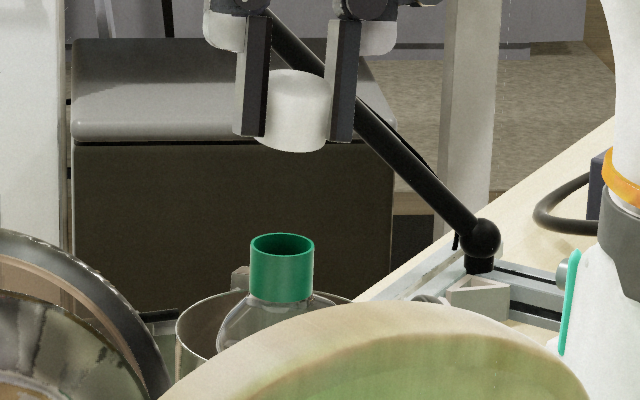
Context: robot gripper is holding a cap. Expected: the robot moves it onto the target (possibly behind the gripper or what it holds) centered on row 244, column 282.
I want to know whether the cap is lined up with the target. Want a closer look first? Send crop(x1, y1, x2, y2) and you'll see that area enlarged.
crop(120, 30, 420, 330)
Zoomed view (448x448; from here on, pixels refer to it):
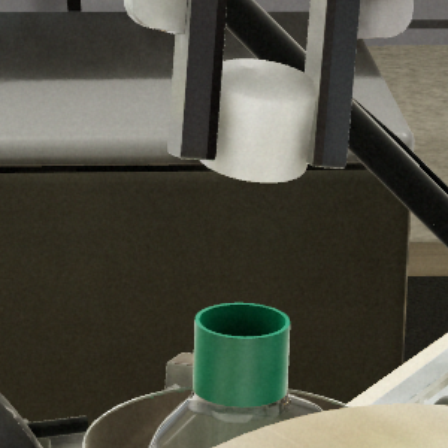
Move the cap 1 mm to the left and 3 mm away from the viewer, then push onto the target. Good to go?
Not yet. That move goes the wrong way. Swing the cap's top 7 deg to the left and 5 deg away from the viewer, pivoting on its bottom. Shift the cap 1 mm to the left and 3 mm toward the viewer. Then slide it straight on.
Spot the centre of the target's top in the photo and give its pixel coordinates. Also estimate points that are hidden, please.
(242, 320)
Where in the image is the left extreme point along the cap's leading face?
(195, 151)
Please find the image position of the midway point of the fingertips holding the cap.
(255, 158)
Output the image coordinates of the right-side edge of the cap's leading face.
(306, 167)
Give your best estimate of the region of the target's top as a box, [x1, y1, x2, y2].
[194, 302, 290, 338]
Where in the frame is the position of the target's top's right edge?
(290, 321)
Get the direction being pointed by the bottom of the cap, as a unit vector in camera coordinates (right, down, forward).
[-0.15, 0.89, 0.42]
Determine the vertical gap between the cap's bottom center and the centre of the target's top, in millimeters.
35
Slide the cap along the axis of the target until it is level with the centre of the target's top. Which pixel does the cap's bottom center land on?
(246, 314)
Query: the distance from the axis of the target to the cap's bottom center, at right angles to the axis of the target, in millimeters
3
